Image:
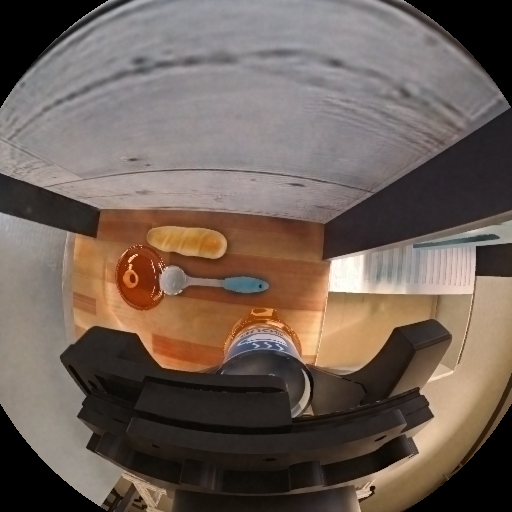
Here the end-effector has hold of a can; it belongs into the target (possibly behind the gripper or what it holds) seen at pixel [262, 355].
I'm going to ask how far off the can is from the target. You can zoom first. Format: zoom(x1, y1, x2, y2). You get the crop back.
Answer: zoom(220, 260, 360, 400)
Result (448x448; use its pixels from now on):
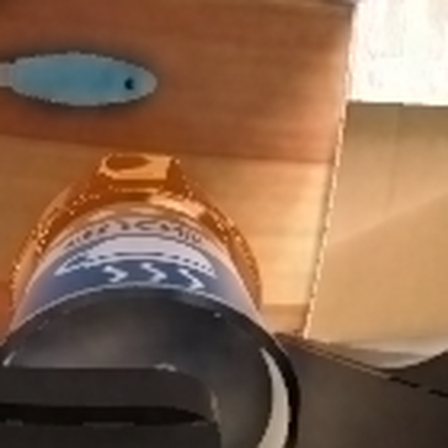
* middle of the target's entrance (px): (135, 304)
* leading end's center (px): (135, 299)
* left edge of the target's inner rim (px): (13, 304)
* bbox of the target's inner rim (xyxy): [13, 191, 255, 400]
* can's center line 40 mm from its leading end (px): (136, 352)
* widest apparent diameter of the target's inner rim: 241 px
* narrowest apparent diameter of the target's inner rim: 209 px
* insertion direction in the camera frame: [0.02, 0.03, 1.00]
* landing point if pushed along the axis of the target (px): (135, 288)
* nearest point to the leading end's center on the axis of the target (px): (135, 315)
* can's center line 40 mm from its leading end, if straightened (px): (137, 362)
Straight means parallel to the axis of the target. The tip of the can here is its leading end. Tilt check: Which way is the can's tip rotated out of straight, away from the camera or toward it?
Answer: The tip is rotated 4.3° away from the camera.
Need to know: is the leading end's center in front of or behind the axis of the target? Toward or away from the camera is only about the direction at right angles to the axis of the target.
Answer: in front
